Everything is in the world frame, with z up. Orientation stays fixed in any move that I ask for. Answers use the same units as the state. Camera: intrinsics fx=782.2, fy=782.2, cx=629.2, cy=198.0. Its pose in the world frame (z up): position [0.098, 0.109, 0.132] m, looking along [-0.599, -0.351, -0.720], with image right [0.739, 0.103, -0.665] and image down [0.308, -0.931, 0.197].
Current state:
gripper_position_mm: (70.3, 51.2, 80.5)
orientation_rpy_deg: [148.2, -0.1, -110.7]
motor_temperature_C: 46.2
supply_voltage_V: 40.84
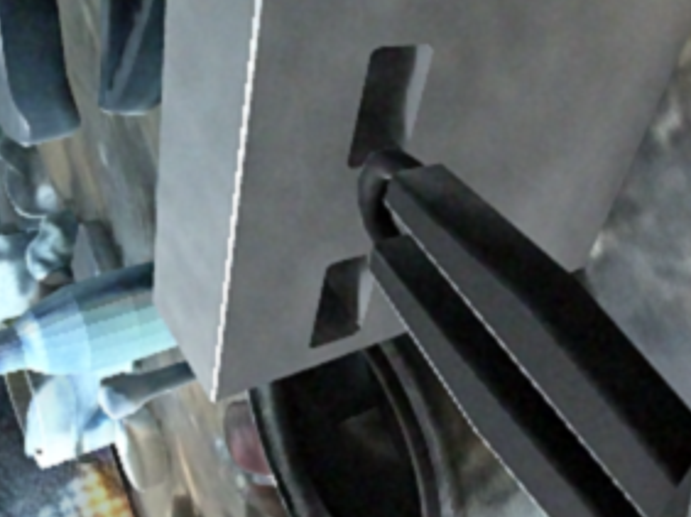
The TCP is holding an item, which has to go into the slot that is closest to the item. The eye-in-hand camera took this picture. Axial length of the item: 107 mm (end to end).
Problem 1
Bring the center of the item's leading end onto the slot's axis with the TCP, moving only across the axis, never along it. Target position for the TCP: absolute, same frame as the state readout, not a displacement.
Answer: (70.1, 50.7, 69.1)
